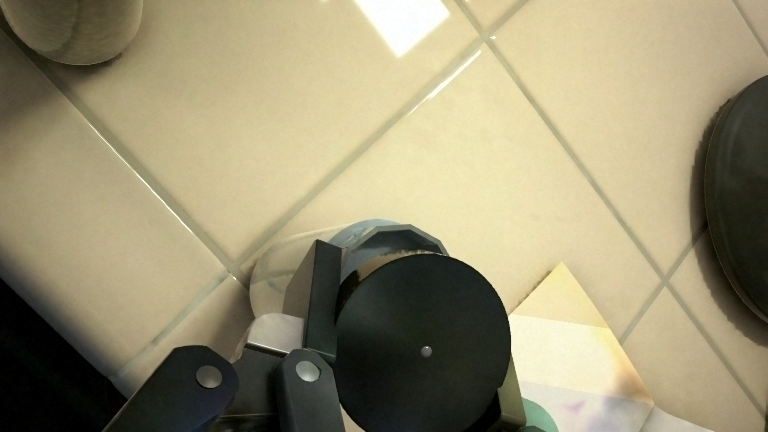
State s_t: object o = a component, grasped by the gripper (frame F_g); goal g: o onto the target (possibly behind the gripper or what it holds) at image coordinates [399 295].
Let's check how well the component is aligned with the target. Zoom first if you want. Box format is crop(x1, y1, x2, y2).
crop(240, 102, 570, 432)
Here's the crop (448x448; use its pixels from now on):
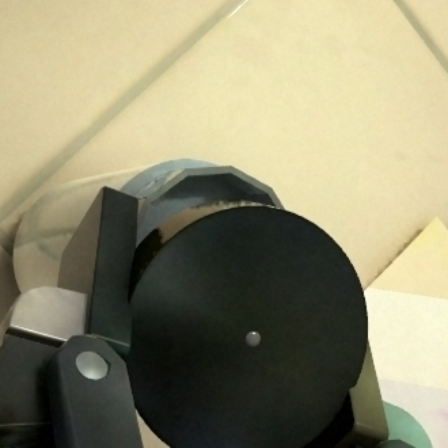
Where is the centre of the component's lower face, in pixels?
(227, 322)
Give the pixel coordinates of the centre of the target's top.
(216, 262)
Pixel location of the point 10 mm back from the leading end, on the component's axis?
(247, 335)
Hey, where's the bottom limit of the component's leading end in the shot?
(206, 443)
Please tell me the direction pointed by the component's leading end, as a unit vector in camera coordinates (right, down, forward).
[-0.31, -0.05, 0.95]
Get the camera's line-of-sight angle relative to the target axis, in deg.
26°
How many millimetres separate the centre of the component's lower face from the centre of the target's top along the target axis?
11.5 mm
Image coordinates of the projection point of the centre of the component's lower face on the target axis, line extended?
(244, 263)
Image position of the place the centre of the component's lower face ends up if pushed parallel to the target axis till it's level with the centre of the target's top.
(200, 316)
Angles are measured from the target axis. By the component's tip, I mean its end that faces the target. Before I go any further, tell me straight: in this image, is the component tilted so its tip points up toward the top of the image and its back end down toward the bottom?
Yes
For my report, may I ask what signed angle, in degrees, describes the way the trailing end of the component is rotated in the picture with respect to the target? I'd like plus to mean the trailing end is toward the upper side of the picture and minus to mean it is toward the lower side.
-9°
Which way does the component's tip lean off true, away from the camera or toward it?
Away
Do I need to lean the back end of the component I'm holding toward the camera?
No.
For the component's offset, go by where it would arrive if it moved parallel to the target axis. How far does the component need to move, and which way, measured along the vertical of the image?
10.7 mm toward the top
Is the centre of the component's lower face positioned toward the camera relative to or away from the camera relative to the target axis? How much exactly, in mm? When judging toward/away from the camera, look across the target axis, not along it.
toward, 2.2 mm
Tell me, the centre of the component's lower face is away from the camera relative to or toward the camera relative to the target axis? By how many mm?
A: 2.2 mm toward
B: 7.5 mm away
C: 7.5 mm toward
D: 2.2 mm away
A
